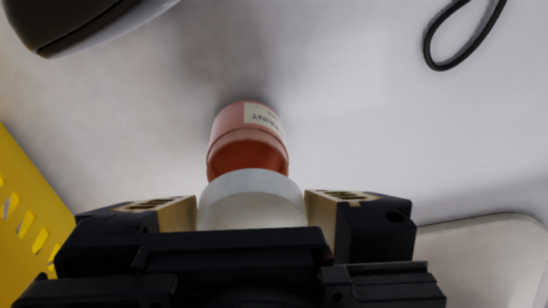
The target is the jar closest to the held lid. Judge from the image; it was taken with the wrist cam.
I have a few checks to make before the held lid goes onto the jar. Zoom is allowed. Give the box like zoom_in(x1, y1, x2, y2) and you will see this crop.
zoom_in(160, 70, 350, 260)
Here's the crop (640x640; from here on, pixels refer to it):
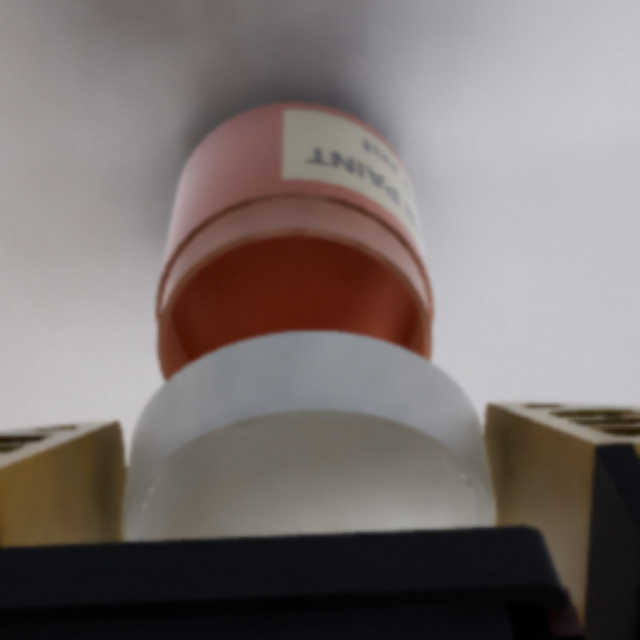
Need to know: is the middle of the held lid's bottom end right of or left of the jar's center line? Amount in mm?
Right, 2.1 mm
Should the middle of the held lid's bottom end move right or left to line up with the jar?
Left
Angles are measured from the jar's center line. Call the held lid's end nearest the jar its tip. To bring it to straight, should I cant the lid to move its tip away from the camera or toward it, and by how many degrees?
Tip away from the camera, 8.8°
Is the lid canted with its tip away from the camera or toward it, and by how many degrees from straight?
Tip toward the camera, 8.8°
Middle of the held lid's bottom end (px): (309, 460)
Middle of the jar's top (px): (296, 349)
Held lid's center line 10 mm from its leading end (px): (310, 510)
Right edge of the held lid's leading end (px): (483, 456)
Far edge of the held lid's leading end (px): (309, 569)
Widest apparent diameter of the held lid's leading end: 353 px
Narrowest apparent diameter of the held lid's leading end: 239 px
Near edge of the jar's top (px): (295, 226)
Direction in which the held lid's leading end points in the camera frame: [-0.07, -0.63, 0.77]
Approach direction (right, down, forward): [-0.06, -0.51, 0.86]
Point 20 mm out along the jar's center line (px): (295, 418)
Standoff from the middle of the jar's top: 30.1 mm
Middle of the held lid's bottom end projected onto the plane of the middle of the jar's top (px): (307, 351)
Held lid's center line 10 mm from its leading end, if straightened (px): (309, 503)
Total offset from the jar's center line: 2.1 mm
